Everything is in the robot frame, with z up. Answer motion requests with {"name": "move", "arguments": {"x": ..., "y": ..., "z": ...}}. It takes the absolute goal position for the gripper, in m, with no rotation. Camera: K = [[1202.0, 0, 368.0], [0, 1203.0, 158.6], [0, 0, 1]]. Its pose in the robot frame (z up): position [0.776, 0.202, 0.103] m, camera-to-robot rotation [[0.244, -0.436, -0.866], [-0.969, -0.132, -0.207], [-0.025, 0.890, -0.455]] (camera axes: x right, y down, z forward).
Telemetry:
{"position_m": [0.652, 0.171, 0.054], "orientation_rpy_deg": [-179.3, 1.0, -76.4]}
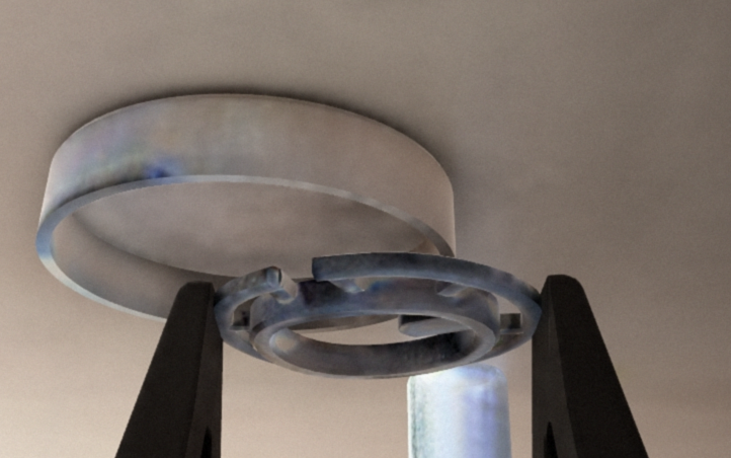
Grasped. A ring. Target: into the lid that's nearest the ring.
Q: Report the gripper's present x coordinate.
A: 0.652 m
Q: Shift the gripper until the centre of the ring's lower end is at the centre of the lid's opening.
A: {"name": "move", "arguments": {"x": 0.652, "y": 0.186, "z": 0.051}}
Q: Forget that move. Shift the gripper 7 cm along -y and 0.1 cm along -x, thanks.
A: {"name": "move", "arguments": {"x": 0.651, "y": 0.101, "z": 0.054}}
